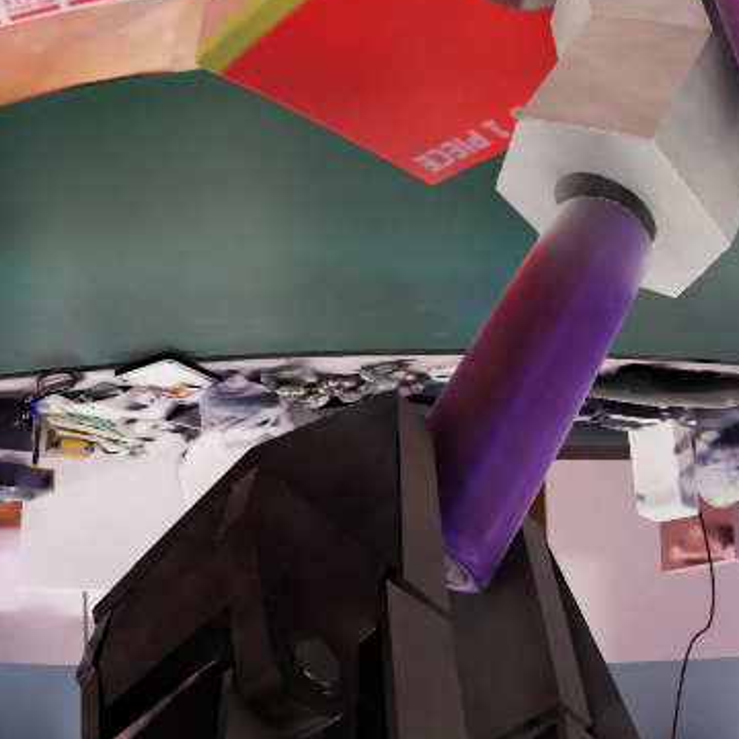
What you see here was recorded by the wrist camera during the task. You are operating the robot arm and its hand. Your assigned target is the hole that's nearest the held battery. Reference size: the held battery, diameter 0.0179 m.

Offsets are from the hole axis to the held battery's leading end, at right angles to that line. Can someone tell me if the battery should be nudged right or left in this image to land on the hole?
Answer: It should be nudged left.
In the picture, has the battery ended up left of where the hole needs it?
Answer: No
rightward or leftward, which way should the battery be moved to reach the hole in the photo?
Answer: leftward
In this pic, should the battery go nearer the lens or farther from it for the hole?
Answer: Farther
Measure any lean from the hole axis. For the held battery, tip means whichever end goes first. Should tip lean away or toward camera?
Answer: toward
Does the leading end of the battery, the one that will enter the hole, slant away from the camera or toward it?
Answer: away
